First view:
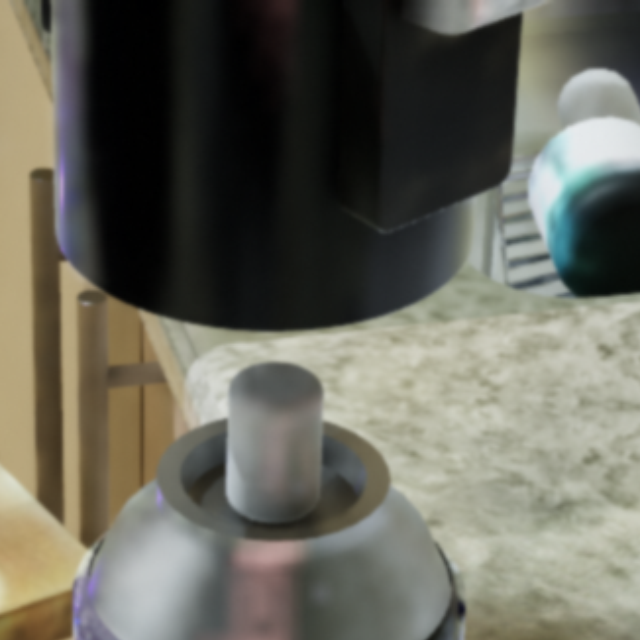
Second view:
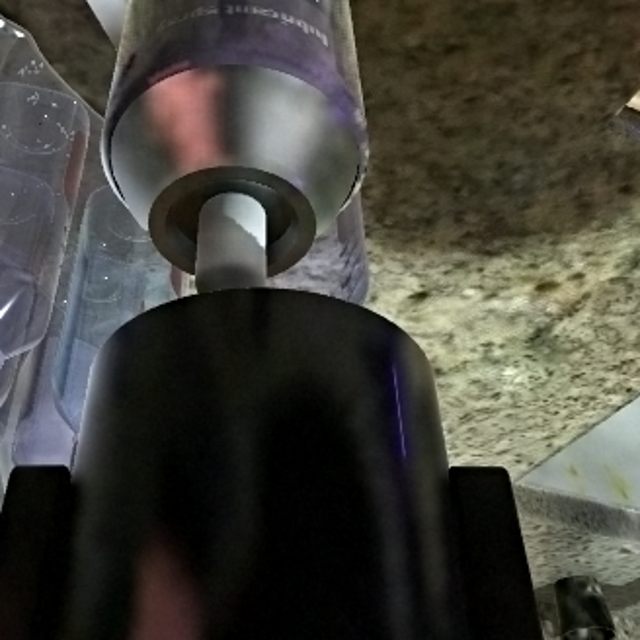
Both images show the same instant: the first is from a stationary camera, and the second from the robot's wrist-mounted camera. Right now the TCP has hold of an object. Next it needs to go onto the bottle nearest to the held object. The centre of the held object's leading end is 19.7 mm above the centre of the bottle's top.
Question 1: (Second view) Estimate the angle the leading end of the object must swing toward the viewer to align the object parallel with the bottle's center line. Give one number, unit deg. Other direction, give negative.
1
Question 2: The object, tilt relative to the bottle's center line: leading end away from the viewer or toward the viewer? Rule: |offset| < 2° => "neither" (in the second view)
neither
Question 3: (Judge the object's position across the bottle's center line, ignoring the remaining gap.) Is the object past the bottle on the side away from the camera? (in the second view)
Yes
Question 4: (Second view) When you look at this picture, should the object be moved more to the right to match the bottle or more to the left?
left
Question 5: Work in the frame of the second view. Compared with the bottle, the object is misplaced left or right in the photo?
Right
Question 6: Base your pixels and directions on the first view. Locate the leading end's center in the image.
(265, 225)
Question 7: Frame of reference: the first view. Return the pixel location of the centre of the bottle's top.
(276, 381)
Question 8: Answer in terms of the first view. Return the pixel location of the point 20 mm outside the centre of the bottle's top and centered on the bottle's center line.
(279, 241)
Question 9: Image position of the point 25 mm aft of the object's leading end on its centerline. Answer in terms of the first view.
(269, 41)
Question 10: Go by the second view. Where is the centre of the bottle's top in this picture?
(230, 289)
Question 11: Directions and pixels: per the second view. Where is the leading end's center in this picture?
(260, 397)
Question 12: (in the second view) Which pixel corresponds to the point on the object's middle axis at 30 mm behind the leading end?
(259, 602)
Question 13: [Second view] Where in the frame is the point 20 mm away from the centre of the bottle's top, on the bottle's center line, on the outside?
(228, 393)
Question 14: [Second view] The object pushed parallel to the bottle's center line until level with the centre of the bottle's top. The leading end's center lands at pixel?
(259, 295)
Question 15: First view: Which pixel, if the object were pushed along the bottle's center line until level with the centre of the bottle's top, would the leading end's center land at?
(262, 361)
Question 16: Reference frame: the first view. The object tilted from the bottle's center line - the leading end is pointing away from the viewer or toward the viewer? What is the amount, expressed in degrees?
away, 1°
